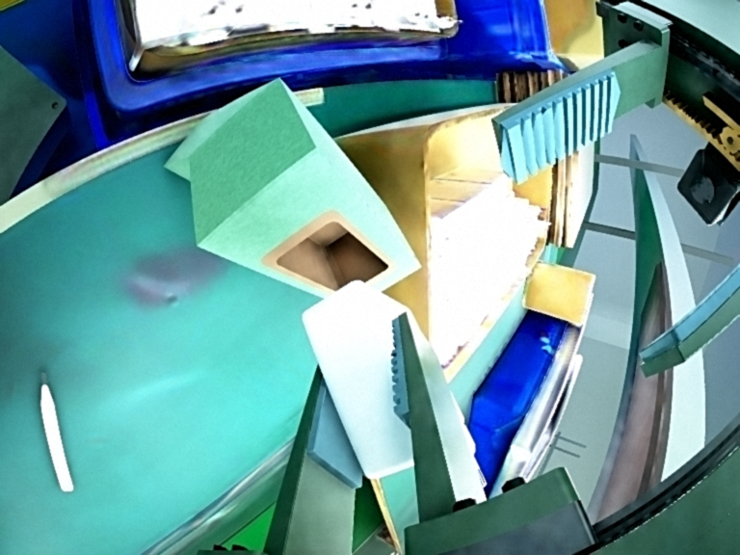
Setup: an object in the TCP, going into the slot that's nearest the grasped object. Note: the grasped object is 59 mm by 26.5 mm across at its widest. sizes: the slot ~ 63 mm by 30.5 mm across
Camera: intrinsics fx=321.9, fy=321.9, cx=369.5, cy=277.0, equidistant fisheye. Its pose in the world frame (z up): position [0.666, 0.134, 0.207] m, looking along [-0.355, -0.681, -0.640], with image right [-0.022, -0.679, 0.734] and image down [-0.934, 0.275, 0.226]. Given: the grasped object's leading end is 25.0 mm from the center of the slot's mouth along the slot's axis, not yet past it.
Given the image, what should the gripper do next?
Move the object 2.9 mm to the far side. Then push it straight in.
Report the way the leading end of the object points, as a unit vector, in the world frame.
[0.62, -0.25, -0.74]
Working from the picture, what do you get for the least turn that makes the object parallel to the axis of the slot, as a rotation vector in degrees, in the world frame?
[1, 0, 1]
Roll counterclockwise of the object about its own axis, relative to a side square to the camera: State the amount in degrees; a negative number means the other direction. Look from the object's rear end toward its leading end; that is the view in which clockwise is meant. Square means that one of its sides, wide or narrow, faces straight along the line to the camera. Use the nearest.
19
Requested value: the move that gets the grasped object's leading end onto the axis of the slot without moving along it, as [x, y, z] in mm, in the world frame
[-2.2, -1.2, -1.5]
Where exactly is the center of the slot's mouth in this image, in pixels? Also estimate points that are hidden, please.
(340, 265)
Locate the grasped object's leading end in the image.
(361, 309)
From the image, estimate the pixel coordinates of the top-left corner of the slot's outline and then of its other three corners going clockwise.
(272, 262), (334, 218), (390, 267), (344, 295)
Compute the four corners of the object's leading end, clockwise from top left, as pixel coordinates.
(298, 311), (355, 275), (407, 306), (365, 330)
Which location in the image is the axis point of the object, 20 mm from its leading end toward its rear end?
(380, 351)
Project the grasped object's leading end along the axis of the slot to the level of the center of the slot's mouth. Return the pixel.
(340, 261)
